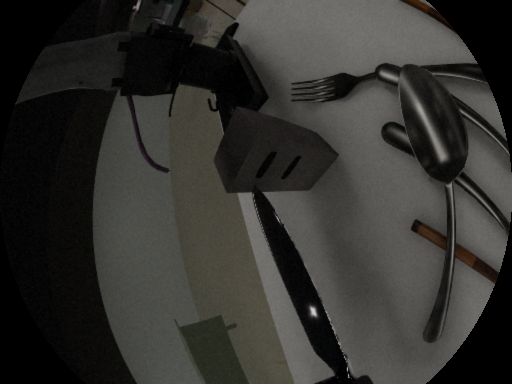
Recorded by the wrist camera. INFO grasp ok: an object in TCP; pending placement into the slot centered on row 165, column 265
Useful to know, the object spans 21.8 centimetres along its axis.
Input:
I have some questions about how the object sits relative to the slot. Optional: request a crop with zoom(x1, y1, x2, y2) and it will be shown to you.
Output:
zoom(200, 120, 360, 280)
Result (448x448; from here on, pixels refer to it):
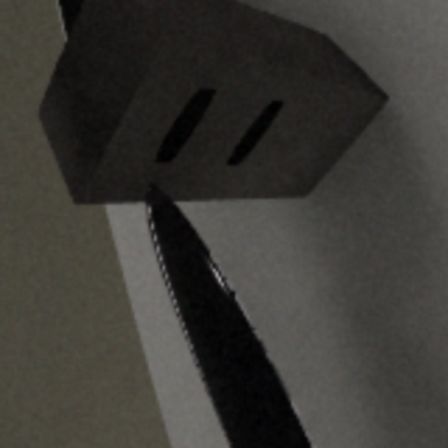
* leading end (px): (149, 186)
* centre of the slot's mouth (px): (183, 127)
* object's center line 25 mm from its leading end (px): (194, 284)
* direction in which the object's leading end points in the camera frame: [-0.35, -0.74, 0.57]
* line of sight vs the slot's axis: 53°
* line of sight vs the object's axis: 53°
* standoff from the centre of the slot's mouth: 5.2 mm
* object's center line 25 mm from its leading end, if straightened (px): (202, 284)
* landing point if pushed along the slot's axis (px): (139, 169)
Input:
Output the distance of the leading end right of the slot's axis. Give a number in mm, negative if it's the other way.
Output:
-12.7
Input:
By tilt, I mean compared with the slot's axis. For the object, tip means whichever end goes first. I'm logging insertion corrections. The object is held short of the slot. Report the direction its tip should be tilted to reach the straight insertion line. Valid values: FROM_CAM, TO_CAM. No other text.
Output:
TO_CAM
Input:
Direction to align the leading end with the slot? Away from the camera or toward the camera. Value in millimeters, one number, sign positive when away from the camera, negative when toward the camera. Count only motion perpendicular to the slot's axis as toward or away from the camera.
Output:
-4.8
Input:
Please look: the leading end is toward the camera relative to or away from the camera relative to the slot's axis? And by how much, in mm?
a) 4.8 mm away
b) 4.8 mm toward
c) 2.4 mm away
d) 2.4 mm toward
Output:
a
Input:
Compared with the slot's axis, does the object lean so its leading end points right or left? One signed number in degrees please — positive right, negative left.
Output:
+3
